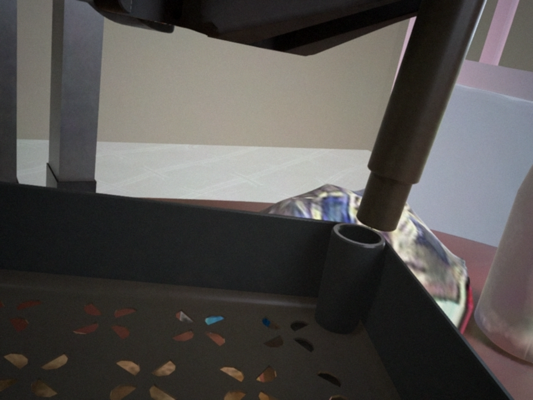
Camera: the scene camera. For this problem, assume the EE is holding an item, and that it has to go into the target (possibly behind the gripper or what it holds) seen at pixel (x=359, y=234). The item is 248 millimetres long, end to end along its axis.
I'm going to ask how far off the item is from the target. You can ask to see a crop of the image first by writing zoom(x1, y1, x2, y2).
zoom(300, 110, 470, 280)
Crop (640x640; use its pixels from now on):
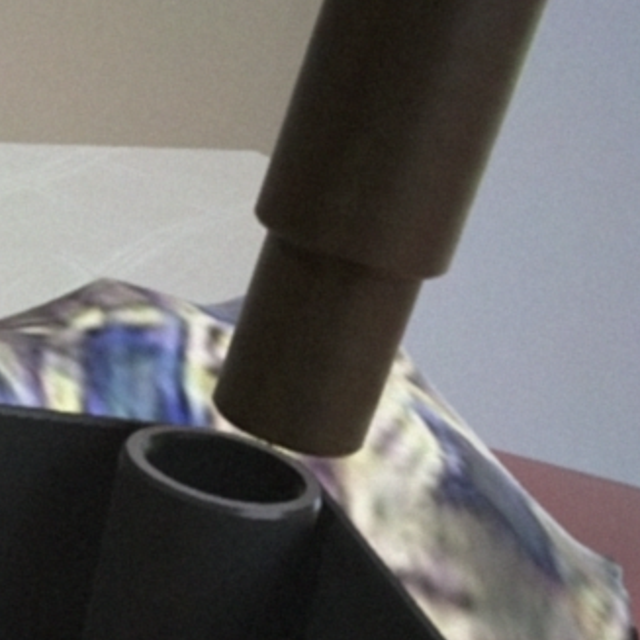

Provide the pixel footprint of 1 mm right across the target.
11.6

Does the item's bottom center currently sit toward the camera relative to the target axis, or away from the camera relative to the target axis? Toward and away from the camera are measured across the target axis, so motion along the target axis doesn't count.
Away

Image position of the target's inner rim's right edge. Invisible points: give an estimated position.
(302, 488)

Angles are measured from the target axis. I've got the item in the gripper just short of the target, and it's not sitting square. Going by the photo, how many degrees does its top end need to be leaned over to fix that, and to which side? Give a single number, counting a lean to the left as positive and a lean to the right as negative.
4°

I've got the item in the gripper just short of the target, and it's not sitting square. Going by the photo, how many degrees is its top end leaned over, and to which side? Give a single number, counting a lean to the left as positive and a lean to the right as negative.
-4°

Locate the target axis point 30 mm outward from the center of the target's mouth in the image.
(310, 137)

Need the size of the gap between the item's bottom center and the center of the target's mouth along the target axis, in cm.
0.47 cm

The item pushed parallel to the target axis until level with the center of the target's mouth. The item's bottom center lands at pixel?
(271, 474)

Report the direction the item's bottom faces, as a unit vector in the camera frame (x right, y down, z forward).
[-0.24, 0.92, 0.32]

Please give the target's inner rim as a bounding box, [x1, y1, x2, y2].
[144, 432, 301, 503]

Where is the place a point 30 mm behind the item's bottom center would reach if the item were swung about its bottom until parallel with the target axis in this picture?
(377, 91)

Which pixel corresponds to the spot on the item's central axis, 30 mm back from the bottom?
(400, 95)

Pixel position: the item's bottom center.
(284, 426)

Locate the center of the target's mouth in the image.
(223, 466)
